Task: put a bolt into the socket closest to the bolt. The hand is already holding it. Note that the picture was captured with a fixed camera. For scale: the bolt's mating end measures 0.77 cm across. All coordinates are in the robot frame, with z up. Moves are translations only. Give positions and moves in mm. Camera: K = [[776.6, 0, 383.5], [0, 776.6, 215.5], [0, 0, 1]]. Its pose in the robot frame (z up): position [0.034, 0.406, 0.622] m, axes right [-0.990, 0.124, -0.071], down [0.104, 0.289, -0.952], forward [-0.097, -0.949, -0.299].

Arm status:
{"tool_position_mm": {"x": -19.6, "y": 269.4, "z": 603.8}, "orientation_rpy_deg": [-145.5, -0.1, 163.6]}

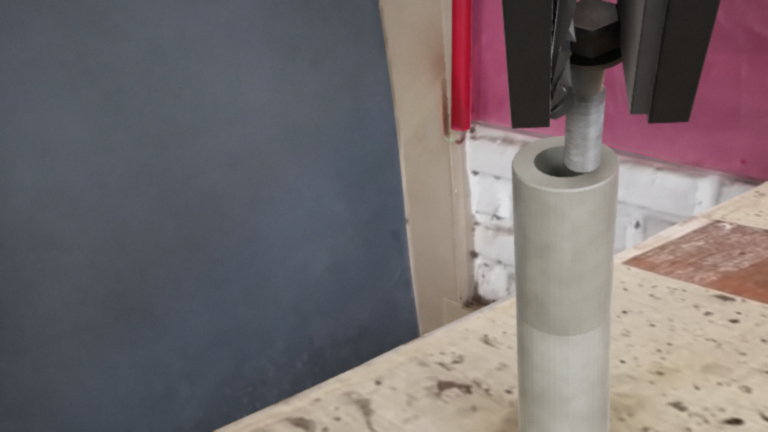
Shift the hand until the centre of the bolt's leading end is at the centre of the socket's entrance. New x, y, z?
{"x": -17.2, "y": 265.1, "z": 602.8}
